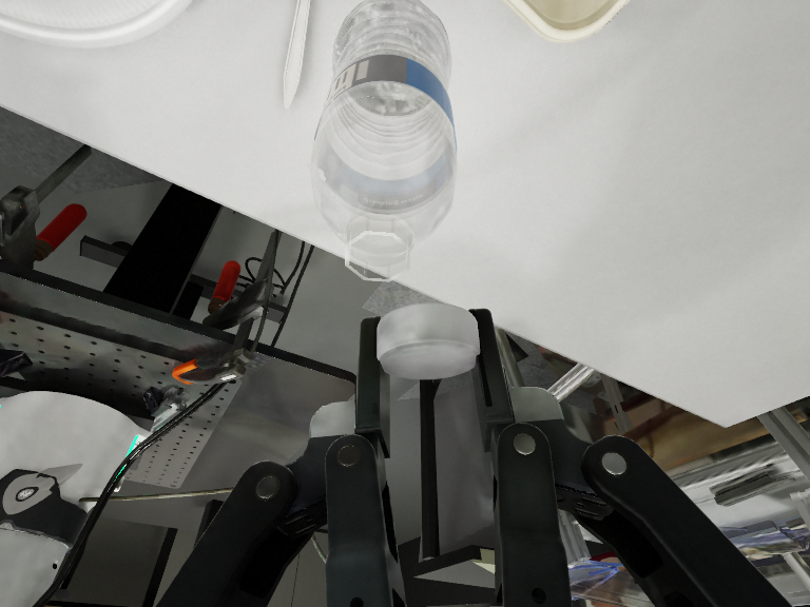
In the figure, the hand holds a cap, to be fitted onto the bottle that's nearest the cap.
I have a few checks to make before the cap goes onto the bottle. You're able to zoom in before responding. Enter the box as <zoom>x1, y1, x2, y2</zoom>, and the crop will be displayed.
<zoom>300, 170, 580, 450</zoom>
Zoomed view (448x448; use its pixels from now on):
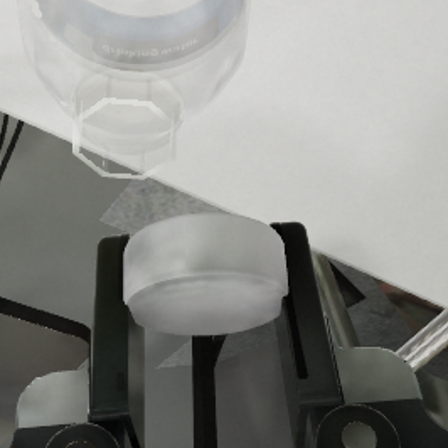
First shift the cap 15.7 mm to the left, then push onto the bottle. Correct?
Not yet. Tilt the cap's tail end 2° to the left and 12° toward the viewer, pivoting on its leading end. Then make that move, and slide it straight on.
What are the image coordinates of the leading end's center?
(203, 249)
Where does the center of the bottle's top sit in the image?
(126, 141)
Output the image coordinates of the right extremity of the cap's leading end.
(282, 247)
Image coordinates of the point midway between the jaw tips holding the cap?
(204, 260)
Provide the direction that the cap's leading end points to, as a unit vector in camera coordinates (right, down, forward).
[-0.03, -0.87, 0.49]
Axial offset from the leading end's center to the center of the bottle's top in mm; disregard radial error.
29.0 mm
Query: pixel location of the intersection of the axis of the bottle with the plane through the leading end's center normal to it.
(118, 246)
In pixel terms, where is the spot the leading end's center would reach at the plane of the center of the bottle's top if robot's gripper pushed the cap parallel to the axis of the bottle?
(200, 143)
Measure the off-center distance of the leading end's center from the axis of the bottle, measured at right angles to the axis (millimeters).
15.7 mm
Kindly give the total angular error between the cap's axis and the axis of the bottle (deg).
13°
